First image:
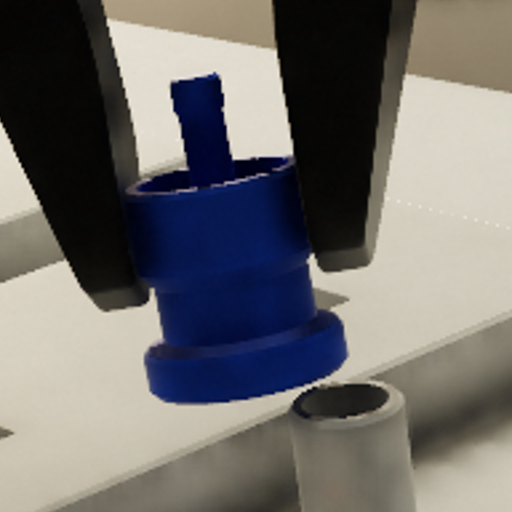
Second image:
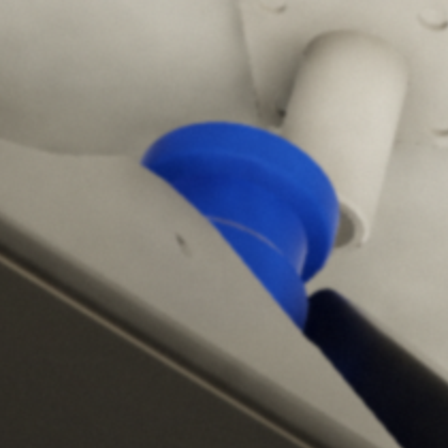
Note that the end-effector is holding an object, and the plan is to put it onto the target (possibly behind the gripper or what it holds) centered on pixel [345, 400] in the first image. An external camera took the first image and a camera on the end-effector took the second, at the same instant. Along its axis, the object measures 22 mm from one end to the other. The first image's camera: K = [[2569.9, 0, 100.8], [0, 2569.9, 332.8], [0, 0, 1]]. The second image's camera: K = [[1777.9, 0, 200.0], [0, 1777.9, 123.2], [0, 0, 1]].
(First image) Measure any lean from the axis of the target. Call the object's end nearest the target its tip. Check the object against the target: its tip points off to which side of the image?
Right
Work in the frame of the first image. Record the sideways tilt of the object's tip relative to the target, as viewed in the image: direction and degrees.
Right, 3°
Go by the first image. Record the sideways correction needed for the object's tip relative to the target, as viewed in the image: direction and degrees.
Left, 3°
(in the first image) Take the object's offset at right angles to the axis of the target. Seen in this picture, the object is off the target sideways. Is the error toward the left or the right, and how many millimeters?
Toward the left, 7 mm
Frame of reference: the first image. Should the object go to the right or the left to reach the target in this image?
The right
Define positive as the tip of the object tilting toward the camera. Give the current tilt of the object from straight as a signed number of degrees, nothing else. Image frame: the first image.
9
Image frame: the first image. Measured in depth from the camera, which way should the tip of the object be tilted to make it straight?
Away from the camera
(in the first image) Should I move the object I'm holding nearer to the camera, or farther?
I should move it nearer.
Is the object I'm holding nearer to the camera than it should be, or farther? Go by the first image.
It's farther than it should be.
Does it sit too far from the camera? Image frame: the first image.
Yes.
